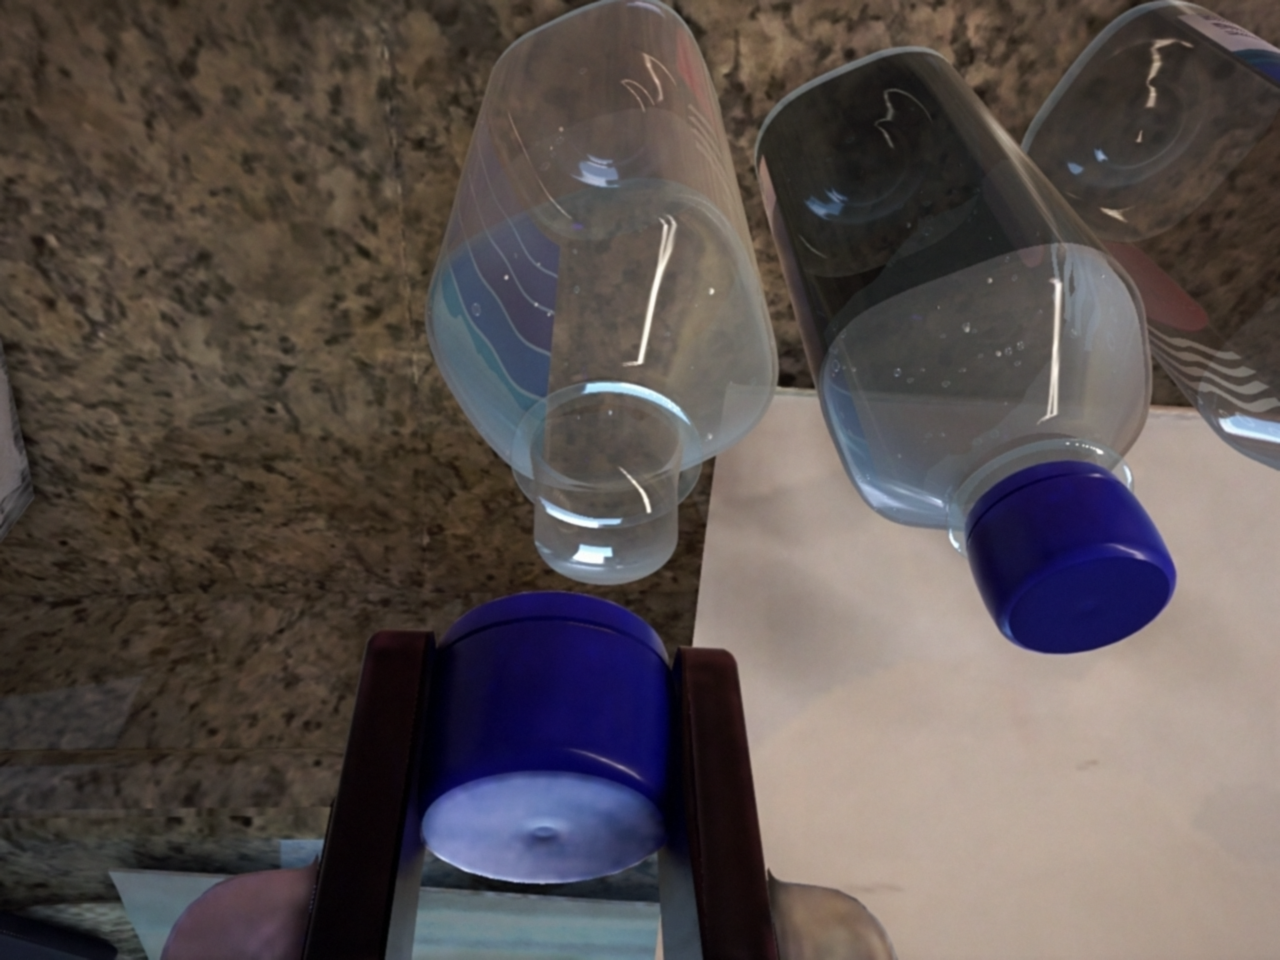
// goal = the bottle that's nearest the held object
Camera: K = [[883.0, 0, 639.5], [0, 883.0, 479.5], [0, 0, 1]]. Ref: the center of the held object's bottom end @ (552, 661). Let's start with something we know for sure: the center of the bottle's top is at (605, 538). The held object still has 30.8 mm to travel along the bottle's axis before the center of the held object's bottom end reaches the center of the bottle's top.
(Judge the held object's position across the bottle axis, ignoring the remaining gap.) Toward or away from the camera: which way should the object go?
Away from the camera
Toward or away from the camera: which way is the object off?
Toward the camera
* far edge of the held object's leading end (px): (553, 725)
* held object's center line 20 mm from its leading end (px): (545, 816)
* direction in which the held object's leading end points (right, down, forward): [-0.03, -0.68, 0.73]
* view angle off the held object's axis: 54°
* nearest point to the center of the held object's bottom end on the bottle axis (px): (604, 708)
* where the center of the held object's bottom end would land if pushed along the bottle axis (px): (562, 490)
